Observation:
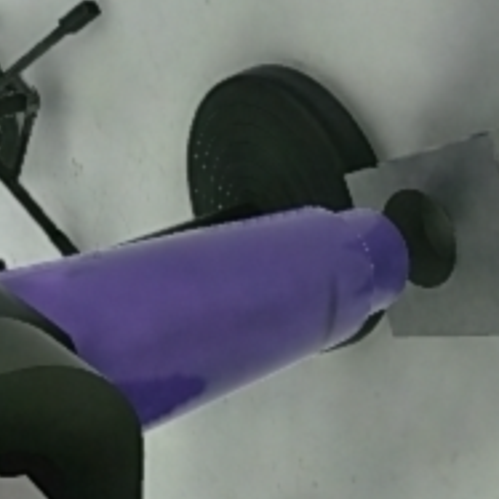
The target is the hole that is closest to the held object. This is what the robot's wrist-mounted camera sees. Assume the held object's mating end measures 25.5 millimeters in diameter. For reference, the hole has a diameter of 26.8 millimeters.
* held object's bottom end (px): (367, 258)
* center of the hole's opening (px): (417, 239)
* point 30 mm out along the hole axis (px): (334, 275)
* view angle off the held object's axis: 35 degrees
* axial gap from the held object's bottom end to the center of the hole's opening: 18.9 mm
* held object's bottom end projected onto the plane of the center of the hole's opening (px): (417, 236)
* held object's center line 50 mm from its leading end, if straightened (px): (197, 330)

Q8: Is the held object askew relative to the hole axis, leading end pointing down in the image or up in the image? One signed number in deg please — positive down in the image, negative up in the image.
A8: 2

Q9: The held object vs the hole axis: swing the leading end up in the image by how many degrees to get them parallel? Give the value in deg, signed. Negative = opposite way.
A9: 2

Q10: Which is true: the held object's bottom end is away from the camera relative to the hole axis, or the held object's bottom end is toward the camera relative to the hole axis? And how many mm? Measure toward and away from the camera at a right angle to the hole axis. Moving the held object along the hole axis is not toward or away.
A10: toward, 0.6 mm

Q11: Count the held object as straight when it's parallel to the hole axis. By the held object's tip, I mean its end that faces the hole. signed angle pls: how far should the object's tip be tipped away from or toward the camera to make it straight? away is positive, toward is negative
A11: -16°

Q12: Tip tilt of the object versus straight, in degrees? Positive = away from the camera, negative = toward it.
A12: +16°

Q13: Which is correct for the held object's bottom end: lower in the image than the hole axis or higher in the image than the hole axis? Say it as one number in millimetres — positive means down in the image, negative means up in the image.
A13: -0.5
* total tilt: 16 degrees
